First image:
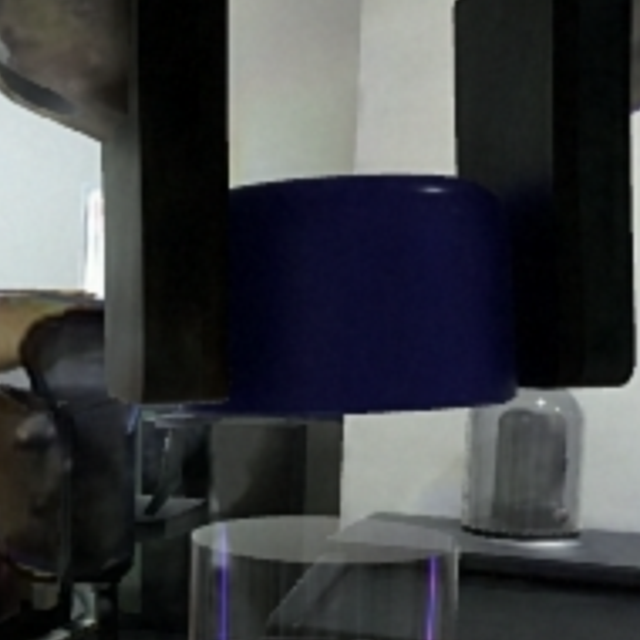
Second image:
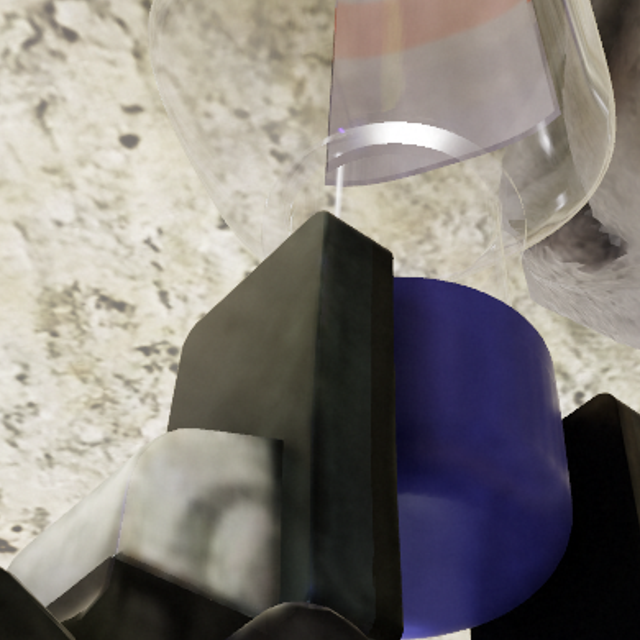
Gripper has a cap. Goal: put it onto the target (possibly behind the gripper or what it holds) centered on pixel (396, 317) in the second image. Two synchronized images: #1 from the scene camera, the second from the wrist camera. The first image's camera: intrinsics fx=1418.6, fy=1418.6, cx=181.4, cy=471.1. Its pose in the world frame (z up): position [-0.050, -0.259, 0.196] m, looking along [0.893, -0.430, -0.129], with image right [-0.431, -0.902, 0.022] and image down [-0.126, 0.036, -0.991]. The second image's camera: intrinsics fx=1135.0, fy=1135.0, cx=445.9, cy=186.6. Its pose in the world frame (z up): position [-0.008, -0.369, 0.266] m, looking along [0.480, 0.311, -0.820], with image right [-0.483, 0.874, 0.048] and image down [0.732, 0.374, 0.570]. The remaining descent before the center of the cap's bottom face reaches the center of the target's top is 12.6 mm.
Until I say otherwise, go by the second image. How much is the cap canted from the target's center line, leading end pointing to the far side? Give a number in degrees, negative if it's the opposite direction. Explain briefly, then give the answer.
If it were straight, the cap would be seen about 45° from end-on
It's seen about 49° from end-on
Its rear end leans 49 - 45 = 4° to the far side, so its leading end points to the near side
=> -4
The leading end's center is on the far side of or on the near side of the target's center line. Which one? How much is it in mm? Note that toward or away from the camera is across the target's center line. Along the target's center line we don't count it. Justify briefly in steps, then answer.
The second image: leading end at [397, 387], target at [396, 317]
The first image: leading end at [346, 406], target at [323, 536]
Let g be the gap along the axis, d the offset away from the second image's camera, and s the offset to the right in the second image
s ≈ 0.0 mm
In the second image it looks 6.9 mm out along the axis: 0.66 g + 0.75 d = 6.9
In the first image it looks 12.2 mm out along the axis: 0.99 g + 0.09 d - 0.15 s = 12.2
Solving: g = 12.5 mm, d = -1.8 mm
=> 1.8 mm to the near side
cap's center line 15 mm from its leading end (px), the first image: [340, 245]
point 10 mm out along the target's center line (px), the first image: [327, 432]
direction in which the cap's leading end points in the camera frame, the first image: [0.04, 1.00, 0.08]
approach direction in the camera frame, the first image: [-0.02, 0.99, 0.13]
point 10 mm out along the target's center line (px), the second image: [397, 382]
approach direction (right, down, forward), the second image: [-0.05, -0.57, 0.82]
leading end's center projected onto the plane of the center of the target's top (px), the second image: [396, 304]
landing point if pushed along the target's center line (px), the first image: [341, 539]
